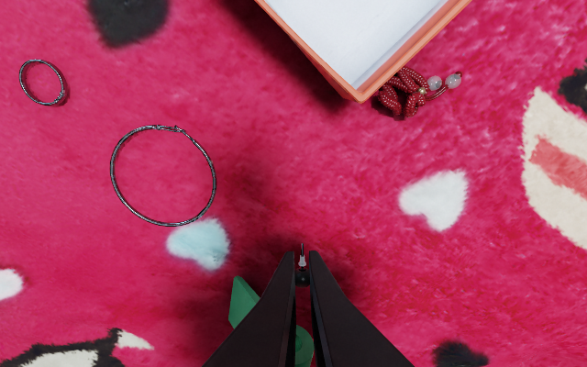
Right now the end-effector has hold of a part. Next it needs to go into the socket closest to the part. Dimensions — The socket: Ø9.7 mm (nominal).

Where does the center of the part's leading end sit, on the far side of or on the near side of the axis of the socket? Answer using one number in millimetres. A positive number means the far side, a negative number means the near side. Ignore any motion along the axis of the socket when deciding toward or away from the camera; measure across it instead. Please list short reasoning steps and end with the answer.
Leading end at (302, 286), socket at (290, 342)
Gap along the axis ≈ 28.1 mm
Pushed straight in, it lands at (289, 341)
Its miss has a component of 0.4 px to the far side
Scale that way ≈ 2.02 px/mm
Offset = 0.4 / 2.02 = 0.2 mm
Final answer: +0.2

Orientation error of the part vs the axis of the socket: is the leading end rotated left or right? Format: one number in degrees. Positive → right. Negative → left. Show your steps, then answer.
Leading end at (302, 286)
10 mm back along its center line: (302, 262)
If it were straight, that would be at (307, 264)
The difference has a component of 5.3 px left
At about 2.69 px/mm, that's 5.3 / 2.69 = 2.0 mm
Its rear end leans asin(2.0 / 10) = 12° that way, so its leading end points right
Final answer: +12

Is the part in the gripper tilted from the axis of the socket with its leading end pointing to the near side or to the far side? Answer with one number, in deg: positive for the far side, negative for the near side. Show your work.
Leading end at (302, 286)
10 mm back along its center line: (302, 262)
If it were straight, that would be at (307, 264)
The difference has a component of 0.4 px to the far side
At about 1.52 px/mm, that's 0.4 / 1.52 = 0.3 mm
Its rear end leans asin(0.3 / 10) = 2° that way, so its leading end points to the near side
Final answer: -2

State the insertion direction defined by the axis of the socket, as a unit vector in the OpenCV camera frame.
[-0.18, 0.93, 0.31]

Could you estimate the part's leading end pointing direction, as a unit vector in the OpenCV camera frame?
[0.01, 0.97, 0.25]
